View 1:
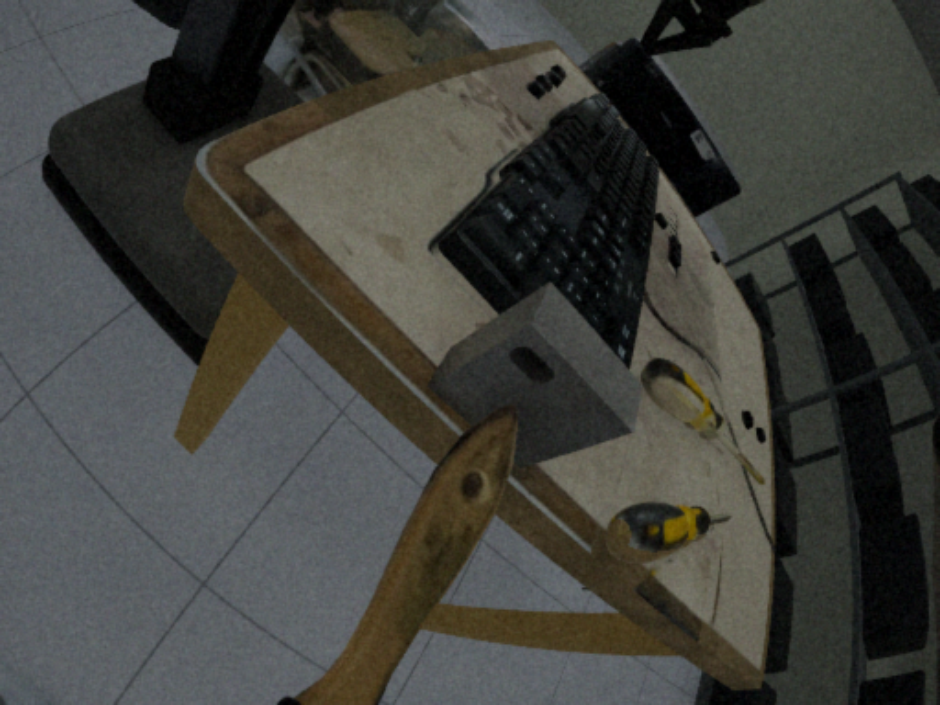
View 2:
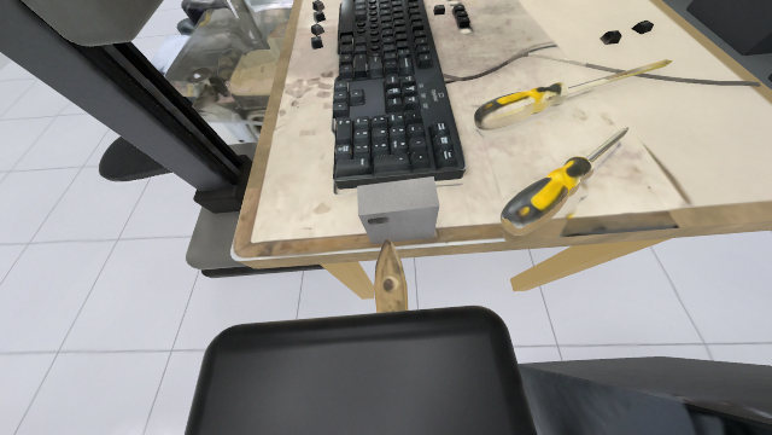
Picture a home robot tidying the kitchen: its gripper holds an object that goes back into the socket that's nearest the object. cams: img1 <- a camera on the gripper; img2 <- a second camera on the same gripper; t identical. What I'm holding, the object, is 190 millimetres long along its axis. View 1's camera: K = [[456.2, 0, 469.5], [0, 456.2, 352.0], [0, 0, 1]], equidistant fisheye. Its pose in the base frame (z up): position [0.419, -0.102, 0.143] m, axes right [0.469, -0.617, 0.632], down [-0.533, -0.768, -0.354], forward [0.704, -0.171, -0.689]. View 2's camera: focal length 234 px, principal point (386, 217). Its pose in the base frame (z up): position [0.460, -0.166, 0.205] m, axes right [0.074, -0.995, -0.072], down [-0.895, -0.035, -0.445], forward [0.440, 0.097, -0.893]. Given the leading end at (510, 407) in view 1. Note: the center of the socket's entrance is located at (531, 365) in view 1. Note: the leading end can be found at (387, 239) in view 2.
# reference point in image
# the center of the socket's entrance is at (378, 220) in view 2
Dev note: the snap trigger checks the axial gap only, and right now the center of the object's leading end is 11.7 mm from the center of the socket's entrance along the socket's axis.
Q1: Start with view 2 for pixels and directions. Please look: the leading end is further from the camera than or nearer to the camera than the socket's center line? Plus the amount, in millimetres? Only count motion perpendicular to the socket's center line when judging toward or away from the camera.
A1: further, 8.9 mm

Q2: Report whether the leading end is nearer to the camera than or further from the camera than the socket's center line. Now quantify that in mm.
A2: further, 8.9 mm

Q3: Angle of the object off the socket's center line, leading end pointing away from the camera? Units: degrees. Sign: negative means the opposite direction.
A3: -4

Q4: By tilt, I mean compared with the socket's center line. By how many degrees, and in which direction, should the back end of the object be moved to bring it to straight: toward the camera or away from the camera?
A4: 4°, toward the camera

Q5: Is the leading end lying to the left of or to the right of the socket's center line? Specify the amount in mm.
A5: right, 5.1 mm
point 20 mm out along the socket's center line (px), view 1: (513, 408)
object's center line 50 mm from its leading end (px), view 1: (443, 536)
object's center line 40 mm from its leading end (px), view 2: (391, 295)
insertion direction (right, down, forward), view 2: [-0.08, -0.89, 0.45]
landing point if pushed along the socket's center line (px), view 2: (386, 225)
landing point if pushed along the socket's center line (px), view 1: (521, 383)

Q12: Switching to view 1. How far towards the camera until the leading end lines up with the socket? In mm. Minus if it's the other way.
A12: 10.2

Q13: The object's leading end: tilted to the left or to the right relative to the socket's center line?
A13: right
